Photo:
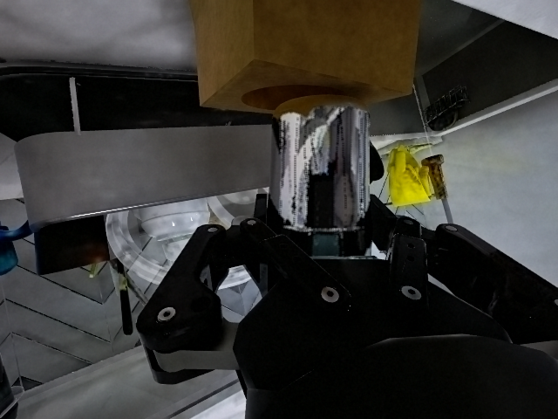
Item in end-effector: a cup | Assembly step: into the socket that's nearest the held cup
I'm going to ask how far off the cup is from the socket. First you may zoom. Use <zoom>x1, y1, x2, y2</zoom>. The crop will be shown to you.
<zoom>180, 10, 450, 280</zoom>
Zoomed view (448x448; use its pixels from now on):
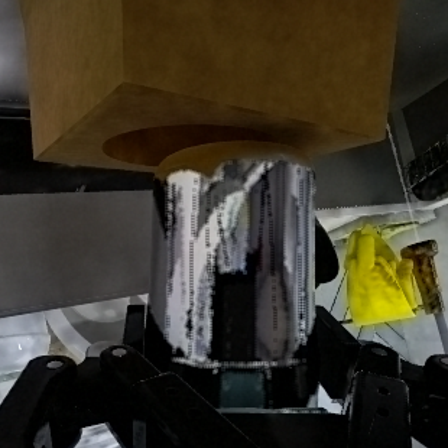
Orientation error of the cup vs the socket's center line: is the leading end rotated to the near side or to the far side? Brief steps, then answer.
If it were straight, the cup would be seen about 79° from end-on
It's seen about 75° from end-on
Its back end leans 79 - 75 = 4° to the near side, so its leading end points to the far side
=> far side
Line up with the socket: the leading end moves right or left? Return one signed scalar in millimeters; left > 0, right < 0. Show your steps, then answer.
Leading end at [232, 163], socket at [189, 150]
Gap along the axis ≈ 4.8 mm
Pushed straight in, it lands at [232, 149]
Its miss has a component of 42.7 px right
Scale that way ≈ 2.74 px/mm
Offset = 42.7 / 2.74 = 15.6 mm
=> 15.6
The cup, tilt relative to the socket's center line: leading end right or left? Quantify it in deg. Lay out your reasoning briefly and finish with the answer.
Leading end at [232, 163]
50 mm back along its center line: [228, 299]
If it were straight, that would be at [227, 298]
The difference has a component of 0.5 px right
At about 2.6 px/mm, that's 0.5 / 2.6 = 0.2 mm
Its back end leans asin(0.2 / 50) = 0° that way
=> 0°
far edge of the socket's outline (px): [193, 167]
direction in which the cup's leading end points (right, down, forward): [0.00, -0.99, -0.13]
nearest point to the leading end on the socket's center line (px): [189, 164]
